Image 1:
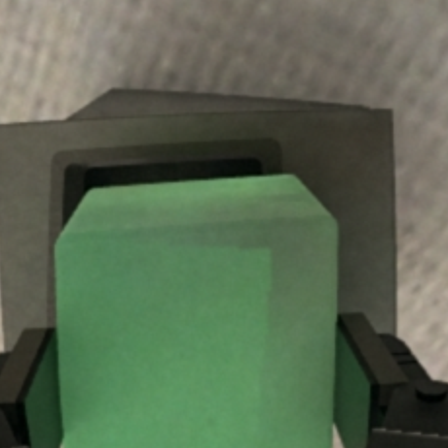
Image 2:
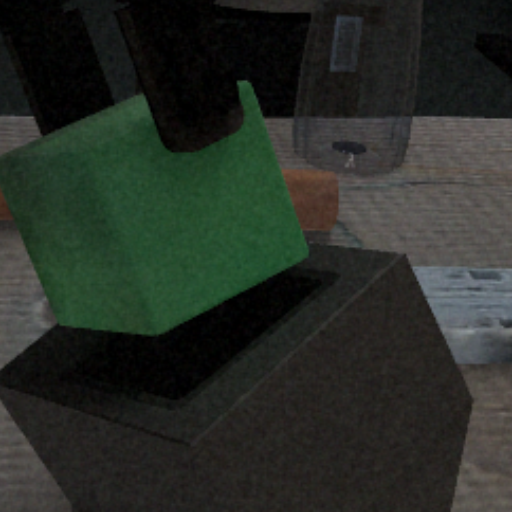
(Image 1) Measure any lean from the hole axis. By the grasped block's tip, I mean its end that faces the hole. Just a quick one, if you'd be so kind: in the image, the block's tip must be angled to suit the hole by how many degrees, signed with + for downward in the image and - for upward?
+11°
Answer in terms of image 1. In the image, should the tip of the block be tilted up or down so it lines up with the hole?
down
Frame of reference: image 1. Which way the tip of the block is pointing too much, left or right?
It points too much to the left.
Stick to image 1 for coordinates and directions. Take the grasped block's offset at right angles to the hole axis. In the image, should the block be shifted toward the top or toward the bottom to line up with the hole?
Toward the top
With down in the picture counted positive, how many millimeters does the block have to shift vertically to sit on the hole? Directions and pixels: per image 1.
-5.5 mm
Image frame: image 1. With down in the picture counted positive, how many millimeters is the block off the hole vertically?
5.5 mm
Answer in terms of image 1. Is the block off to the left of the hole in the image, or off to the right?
It's off to the right.
